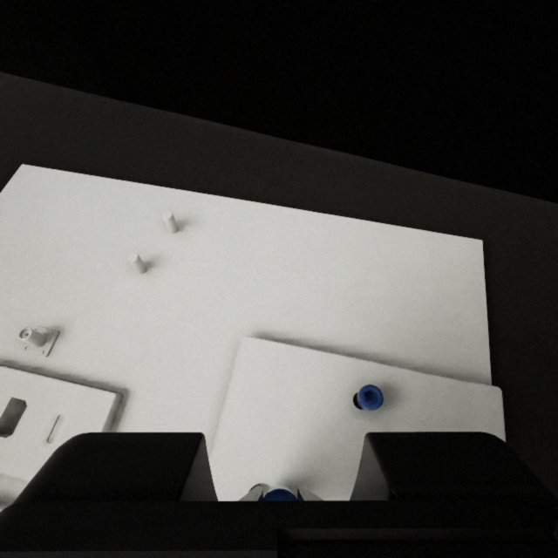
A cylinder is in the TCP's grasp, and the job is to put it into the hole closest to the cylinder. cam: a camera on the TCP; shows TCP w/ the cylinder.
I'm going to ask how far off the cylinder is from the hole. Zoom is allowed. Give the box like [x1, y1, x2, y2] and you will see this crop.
[220, 448, 330, 558]
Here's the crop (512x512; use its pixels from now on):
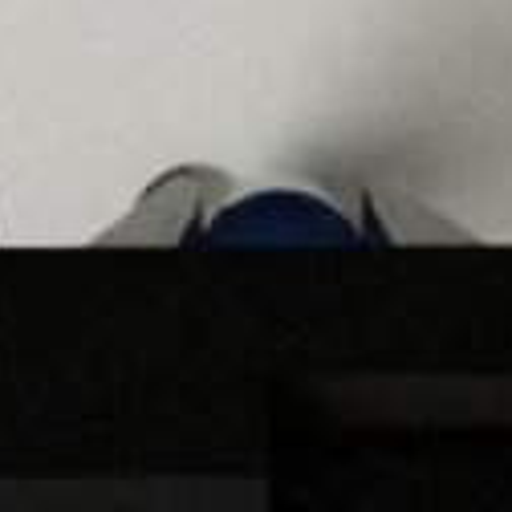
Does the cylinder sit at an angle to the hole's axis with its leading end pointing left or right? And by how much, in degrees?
Hard to tell from this view: probably between 14 degrees left and 27 degrees right. I'd look again from closer, or from another side.
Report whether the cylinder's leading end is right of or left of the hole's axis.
right
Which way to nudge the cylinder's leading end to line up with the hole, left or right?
left
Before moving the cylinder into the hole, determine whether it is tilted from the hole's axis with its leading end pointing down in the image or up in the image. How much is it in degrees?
Hard to tell from this view: somewhere between 16 degrees up and 25 degrees down. I'd look again from closer, or from another side.
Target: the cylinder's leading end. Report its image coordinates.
(283, 262)
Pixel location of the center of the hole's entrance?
(196, 256)
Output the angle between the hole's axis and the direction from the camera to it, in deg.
8 degrees
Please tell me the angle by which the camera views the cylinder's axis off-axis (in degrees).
3 degrees
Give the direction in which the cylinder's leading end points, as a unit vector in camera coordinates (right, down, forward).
[0.01, 0.51, 0.86]
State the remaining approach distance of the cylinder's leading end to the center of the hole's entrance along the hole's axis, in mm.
Can't tell exactly when looking along the axis: about 0 to 15 mm. A side view would help.
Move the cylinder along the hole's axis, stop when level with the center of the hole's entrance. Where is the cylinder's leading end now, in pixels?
(283, 257)
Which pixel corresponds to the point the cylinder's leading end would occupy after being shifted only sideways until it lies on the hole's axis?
(194, 260)
